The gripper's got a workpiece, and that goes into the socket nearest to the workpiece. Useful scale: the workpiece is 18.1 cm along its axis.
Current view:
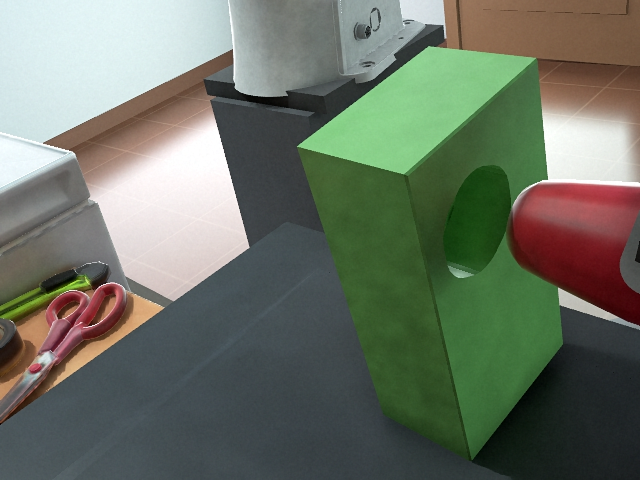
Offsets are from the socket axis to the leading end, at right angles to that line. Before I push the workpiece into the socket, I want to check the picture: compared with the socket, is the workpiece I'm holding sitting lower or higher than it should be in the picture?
higher
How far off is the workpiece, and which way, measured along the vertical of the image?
3.1 mm toward the top
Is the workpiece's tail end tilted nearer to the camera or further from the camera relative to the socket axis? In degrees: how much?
0°
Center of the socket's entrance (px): (478, 222)
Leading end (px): (520, 220)
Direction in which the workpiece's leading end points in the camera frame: [-0.71, -0.24, 0.67]
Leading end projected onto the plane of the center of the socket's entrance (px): (479, 209)
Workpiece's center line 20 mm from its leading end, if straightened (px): (604, 243)
